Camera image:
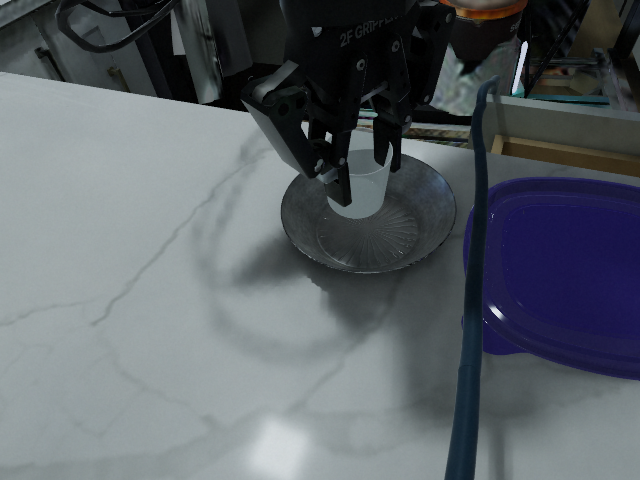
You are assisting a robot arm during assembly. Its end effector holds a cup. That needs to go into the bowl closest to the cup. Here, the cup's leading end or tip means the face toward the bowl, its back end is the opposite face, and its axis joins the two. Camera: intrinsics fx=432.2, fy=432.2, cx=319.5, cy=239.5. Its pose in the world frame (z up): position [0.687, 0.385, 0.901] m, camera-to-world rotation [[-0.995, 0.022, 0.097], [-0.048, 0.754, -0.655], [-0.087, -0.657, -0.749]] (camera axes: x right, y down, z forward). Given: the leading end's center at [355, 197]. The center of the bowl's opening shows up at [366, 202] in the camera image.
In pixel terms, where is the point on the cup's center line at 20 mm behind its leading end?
[356, 179]

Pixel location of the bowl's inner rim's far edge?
[364, 150]

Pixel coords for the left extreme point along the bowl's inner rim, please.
[282, 205]

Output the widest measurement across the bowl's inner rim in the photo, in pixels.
173

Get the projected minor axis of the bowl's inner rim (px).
120

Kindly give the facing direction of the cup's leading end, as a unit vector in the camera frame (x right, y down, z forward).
[0.03, 0.58, 0.82]

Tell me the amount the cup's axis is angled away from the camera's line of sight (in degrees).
41

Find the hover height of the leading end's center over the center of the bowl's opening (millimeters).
5.2

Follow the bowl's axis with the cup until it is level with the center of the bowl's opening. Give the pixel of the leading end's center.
[355, 202]

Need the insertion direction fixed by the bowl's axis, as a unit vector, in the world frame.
[0.00, 0.00, -1.00]

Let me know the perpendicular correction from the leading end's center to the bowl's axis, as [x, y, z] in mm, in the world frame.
[-8.4, 0.8, 0.0]

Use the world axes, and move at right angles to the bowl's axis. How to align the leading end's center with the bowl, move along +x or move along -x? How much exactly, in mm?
8.4 mm -x

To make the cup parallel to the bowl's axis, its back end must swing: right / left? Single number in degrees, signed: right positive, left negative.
-3

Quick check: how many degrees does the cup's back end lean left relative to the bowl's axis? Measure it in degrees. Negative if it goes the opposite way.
-3

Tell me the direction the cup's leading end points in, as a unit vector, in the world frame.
[0.06, -0.10, -0.99]

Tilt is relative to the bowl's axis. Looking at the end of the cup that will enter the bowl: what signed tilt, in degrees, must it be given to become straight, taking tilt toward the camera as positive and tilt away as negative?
6°

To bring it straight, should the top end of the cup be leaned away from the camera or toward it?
Lean it 6 degrees away from the camera.
